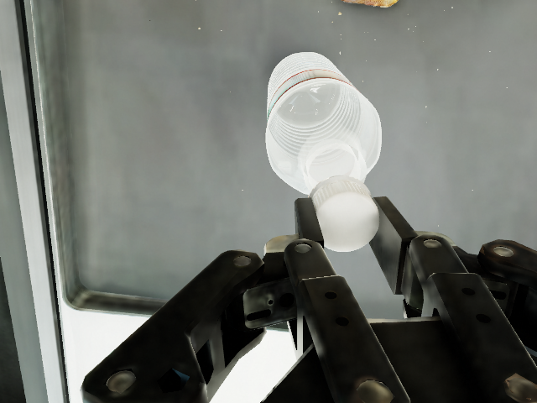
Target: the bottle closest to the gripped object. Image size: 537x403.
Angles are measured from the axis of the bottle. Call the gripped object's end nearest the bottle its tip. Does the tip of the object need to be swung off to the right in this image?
Yes.

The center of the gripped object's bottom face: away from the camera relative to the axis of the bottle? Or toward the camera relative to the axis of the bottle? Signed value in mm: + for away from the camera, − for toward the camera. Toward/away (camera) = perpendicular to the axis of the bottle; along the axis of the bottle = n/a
+10.3
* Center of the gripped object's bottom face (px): x=338, y=206
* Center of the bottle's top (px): x=334, y=173
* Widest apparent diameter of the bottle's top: 54 px
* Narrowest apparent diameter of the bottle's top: 48 px
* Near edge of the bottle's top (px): x=326, y=149
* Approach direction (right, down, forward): [0.02, -0.43, 0.90]
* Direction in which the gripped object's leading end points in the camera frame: [-0.04, -0.40, 0.91]
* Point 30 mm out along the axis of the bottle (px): x=344, y=205
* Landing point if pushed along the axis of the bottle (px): x=335, y=196
